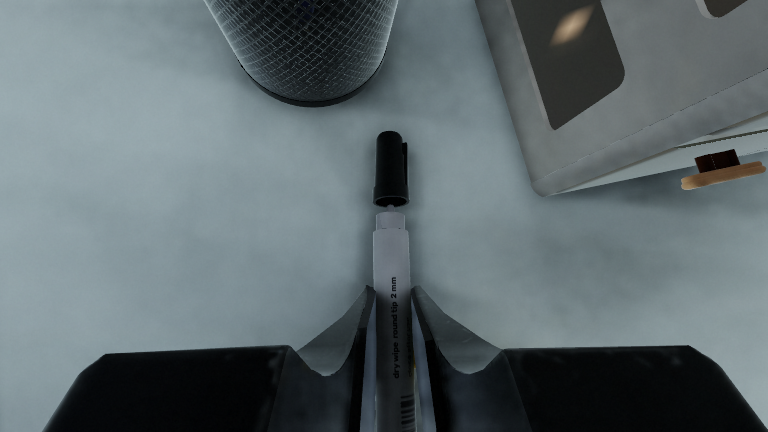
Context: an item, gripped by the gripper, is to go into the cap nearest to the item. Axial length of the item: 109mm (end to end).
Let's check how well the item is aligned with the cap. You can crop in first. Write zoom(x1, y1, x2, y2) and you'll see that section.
zoom(320, 190, 470, 340)
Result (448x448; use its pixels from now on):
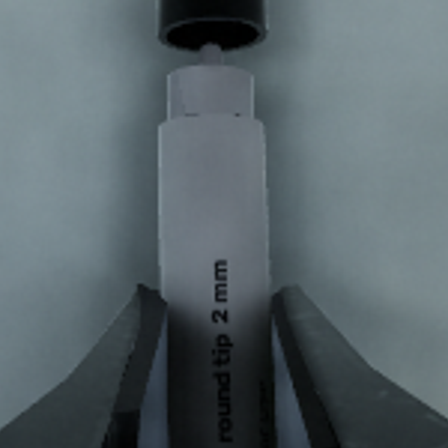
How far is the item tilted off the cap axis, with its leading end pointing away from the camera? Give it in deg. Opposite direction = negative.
0
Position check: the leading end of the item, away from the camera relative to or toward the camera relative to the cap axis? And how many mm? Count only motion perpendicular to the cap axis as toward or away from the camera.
away, 1.6 mm
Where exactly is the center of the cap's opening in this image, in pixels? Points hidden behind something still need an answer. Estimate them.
[212, 36]
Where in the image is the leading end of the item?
[210, 43]
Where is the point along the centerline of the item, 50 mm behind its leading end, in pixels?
[220, 388]
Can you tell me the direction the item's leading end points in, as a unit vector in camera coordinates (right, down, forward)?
[-0.02, -0.96, 0.29]
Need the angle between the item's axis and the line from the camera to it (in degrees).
71°
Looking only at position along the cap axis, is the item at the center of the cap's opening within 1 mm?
yes
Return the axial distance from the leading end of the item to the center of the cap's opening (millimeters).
0.7 mm
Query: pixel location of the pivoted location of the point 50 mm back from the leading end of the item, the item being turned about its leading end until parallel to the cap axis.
[220, 388]
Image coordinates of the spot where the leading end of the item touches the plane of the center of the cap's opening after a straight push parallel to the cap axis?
[210, 39]
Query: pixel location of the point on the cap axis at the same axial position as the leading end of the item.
[212, 40]
